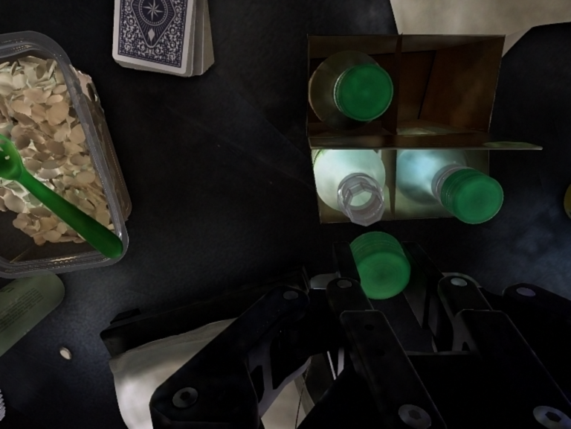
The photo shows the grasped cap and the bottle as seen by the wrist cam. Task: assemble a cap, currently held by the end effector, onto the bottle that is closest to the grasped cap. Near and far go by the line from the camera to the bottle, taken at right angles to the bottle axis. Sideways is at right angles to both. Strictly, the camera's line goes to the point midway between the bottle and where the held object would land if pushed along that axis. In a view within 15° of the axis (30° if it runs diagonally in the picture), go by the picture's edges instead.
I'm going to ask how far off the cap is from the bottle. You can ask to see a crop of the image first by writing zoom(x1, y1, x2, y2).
zoom(310, 140, 460, 290)
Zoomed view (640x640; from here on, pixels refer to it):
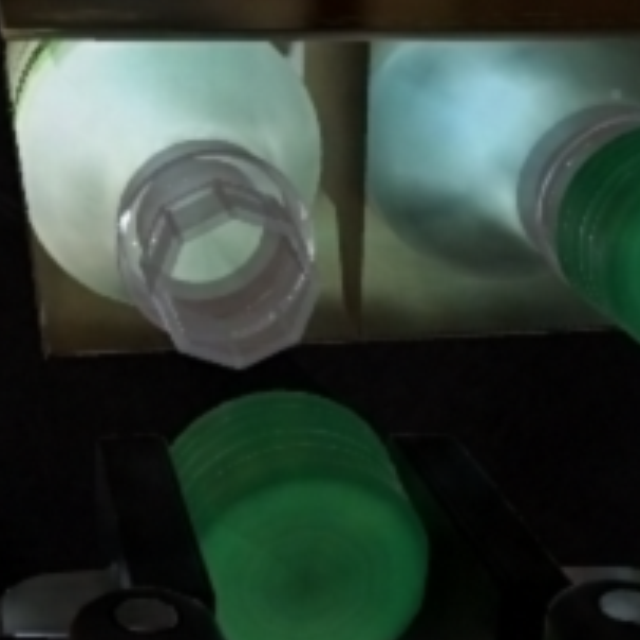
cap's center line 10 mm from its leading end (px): [287, 538]
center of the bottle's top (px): [237, 289]
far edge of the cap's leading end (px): [312, 577]
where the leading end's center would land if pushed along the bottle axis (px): [232, 406]
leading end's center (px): [268, 489]

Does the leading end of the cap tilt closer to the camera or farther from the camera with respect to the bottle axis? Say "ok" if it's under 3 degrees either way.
closer
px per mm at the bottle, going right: 8.6
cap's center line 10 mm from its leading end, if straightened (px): [287, 531]

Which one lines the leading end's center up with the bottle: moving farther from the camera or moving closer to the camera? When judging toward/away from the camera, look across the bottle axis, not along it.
closer

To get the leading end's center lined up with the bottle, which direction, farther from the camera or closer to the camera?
closer
